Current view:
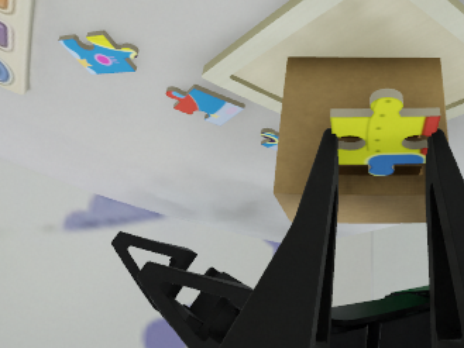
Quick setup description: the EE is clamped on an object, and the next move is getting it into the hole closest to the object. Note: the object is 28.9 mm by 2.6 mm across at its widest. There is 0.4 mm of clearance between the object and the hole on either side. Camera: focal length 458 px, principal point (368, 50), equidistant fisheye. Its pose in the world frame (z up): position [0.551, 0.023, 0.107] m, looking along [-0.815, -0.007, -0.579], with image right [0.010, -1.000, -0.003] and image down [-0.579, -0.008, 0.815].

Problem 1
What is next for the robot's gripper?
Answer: Tilt the object's tail end 4° closer to the camera, pivoting on its leading end. Shift the object 2.7 mm farther from the camera. Then guide it straight in.
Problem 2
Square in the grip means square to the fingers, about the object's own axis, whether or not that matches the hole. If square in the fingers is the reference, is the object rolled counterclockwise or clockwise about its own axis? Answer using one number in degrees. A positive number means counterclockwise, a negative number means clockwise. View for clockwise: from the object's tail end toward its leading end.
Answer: 1
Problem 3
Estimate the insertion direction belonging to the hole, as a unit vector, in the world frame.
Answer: [-1.00, 0.00, 0.00]
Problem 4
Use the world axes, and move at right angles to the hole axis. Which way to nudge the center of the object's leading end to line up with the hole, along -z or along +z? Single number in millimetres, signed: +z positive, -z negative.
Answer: -2.7
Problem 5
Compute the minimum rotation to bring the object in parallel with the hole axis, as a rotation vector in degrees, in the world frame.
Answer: [0, -4, 0]
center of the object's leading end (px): (380, 172)
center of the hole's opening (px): (379, 170)
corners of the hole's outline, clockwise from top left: (336, 166), (422, 166), (422, 175), (336, 175)
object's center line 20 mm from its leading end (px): (383, 144)
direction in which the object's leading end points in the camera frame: [-0.01, 0.64, 0.77]
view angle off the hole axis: 20°
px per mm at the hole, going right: 2.9
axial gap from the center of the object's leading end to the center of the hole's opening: 5.6 mm
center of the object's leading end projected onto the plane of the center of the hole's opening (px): (380, 178)
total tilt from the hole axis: 4°
